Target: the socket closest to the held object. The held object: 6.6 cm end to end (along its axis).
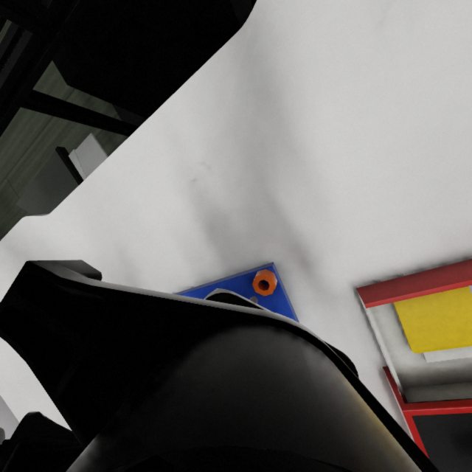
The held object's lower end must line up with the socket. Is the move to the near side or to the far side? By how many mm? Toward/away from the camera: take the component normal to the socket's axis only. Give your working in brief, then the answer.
Leading end at [254, 297], socket at [263, 285]
Gap along the axis ≈ 10.8 mm
Pushed straight in, it lands at [256, 291]
Its miss has a component of 8.8 px to the far side
Scale that way ≈ 0.98 px/mm
Offset = 8.8 / 0.98 = 9.0 mm
Final answer: Near side, 9.0 mm
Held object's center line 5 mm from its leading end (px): [253, 301]
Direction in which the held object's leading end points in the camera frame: [0.24, -0.24, 0.94]
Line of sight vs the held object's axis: 32 degrees
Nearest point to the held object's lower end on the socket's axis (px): [261, 291]
